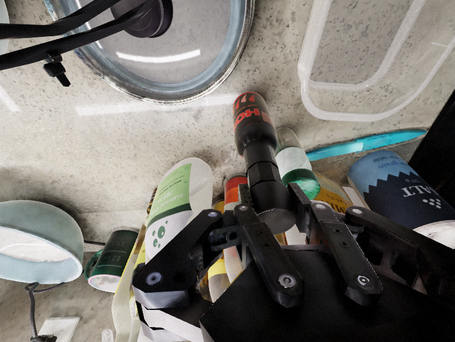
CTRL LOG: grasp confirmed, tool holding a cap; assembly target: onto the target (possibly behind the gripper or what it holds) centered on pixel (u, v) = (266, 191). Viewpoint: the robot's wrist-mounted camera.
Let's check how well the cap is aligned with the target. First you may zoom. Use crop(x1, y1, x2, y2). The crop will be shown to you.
crop(210, 140, 310, 240)
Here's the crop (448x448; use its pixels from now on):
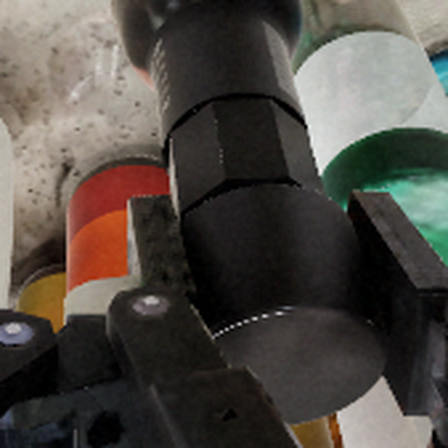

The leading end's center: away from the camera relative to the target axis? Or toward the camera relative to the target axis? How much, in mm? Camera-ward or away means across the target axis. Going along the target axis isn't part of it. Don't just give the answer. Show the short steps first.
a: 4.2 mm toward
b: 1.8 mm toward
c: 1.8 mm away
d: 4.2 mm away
Leading end at (257, 252), target at (251, 230)
Gap along the axis ≈ 6.8 mm
Pushed straight on, it lands at (251, 224)
Its miss has a component of 6.7 px toward the camera
Scale that way ≈ 3.69 px/mm
Offset = 6.7 / 3.69 = 1.8 mm
So: b

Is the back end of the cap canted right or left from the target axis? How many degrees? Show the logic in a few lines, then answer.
Leading end at (257, 252)
20 mm back along its center line: (277, 344)
If it were straight, that would be at (275, 344)
The difference has a component of 1.6 px right
At about 6.24 px/mm, that's 1.6 / 6.24 = 0.3 mm
Its back end leans asin(0.3 / 20) = 1° that way, so its leading end points left
So: Right, 1°

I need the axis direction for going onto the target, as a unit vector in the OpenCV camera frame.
[-0.01, -0.66, 0.75]

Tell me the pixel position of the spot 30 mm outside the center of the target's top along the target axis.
(279, 368)

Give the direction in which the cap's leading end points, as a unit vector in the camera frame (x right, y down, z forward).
[-0.02, -0.66, 0.76]

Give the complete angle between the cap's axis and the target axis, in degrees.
1°
